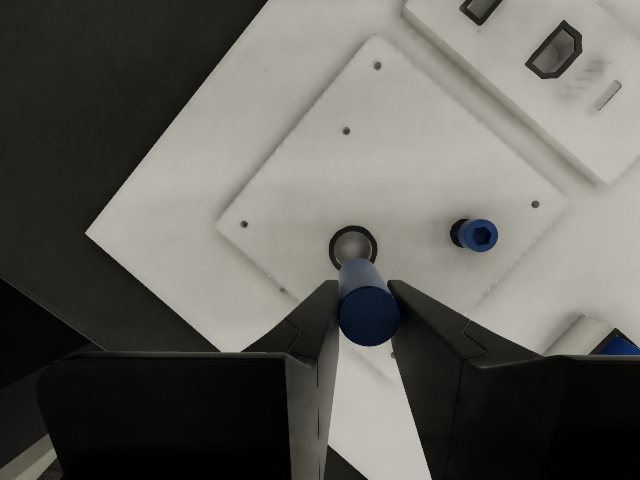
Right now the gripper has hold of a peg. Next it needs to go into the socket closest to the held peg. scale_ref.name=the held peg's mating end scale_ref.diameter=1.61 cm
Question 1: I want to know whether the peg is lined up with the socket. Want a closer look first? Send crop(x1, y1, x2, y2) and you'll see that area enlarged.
crop(290, 220, 440, 370)
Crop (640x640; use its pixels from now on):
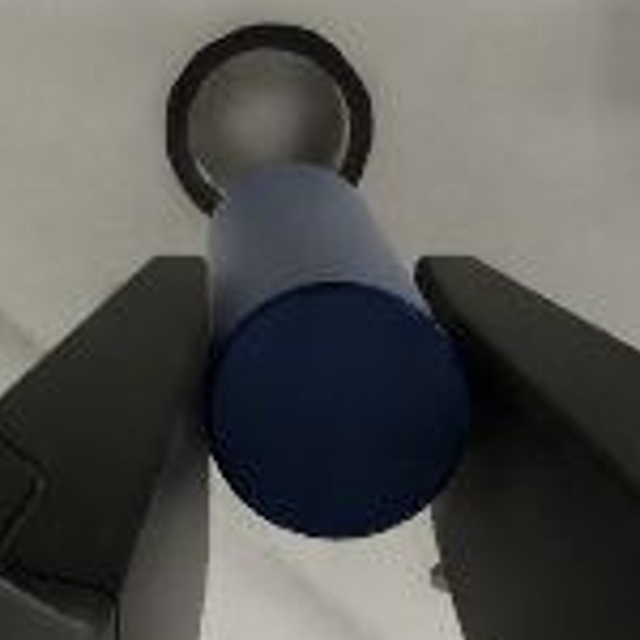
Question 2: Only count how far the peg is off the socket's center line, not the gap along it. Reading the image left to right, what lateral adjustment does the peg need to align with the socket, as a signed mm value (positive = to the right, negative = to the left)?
-1.6 mm
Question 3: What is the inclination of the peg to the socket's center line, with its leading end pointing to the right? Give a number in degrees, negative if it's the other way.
0
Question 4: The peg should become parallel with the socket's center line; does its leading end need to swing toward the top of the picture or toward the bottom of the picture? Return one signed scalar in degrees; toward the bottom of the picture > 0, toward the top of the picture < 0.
1
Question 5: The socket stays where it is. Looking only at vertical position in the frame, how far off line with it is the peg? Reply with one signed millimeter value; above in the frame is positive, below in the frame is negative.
-9.1 mm
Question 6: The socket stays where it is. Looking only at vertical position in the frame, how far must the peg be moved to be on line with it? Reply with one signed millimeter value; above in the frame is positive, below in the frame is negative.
+9.1 mm
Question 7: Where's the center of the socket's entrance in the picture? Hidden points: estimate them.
[268, 130]
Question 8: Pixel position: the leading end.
[292, 246]
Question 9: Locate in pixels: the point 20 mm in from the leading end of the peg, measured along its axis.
[305, 295]
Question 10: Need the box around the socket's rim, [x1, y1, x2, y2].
[186, 48, 350, 211]
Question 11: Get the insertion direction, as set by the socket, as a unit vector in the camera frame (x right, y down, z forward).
[0.06, -0.07, 1.00]
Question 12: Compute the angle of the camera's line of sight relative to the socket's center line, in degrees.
6
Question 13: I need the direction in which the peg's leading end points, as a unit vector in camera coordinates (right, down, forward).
[0.06, -0.09, 0.99]
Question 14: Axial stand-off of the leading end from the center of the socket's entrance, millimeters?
Unclear when looking along the axis: roughly 8 to 25 mm. A look from the side would settle it.
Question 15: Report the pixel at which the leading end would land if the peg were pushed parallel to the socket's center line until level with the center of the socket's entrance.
[283, 216]
